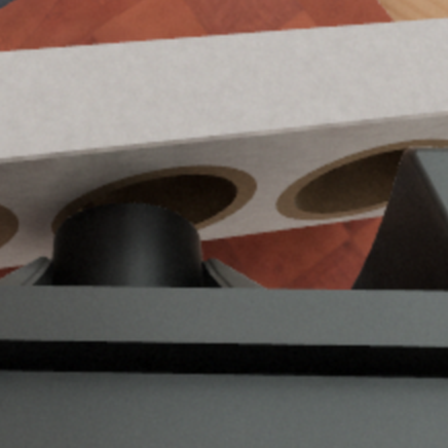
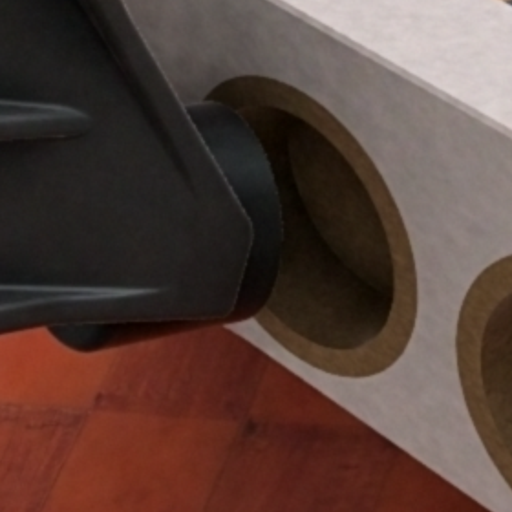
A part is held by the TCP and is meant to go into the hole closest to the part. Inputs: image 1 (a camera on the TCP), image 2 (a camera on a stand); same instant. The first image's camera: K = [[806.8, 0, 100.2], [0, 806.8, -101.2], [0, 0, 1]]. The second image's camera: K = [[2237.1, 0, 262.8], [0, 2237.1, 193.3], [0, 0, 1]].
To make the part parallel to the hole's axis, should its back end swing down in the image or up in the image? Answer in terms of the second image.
down
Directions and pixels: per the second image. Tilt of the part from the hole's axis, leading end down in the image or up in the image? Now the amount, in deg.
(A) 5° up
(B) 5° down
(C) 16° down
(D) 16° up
C
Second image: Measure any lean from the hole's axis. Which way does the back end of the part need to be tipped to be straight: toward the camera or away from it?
The back end needs to be tipped toward the camera.
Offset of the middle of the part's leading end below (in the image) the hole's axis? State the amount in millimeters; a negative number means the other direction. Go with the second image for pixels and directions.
-6.6
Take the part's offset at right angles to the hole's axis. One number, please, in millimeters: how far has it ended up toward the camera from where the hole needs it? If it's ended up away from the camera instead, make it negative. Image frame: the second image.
-3.9 mm
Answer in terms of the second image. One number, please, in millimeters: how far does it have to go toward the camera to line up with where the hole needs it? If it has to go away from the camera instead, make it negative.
+3.9 mm
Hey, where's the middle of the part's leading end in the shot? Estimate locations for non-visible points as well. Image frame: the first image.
[127, 242]
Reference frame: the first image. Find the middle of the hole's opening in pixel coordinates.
[155, 209]
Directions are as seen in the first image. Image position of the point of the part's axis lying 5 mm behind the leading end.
[127, 267]
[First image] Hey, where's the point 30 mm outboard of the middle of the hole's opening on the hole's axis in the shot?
[191, 375]
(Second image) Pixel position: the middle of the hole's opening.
[297, 229]
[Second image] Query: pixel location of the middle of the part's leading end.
[224, 211]
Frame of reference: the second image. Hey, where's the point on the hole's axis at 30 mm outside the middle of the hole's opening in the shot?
[120, 328]
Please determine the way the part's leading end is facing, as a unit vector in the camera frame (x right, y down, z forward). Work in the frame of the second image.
[0.85, -0.14, 0.51]
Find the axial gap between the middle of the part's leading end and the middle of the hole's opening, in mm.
6.1 mm
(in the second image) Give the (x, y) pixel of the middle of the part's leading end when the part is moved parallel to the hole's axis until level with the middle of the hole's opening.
[258, 192]
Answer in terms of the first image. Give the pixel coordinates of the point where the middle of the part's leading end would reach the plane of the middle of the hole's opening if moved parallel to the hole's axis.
[121, 211]
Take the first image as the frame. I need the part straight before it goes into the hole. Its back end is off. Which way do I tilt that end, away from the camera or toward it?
Away from the camera.
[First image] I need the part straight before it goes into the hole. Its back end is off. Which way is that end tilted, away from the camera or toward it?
Toward the camera.
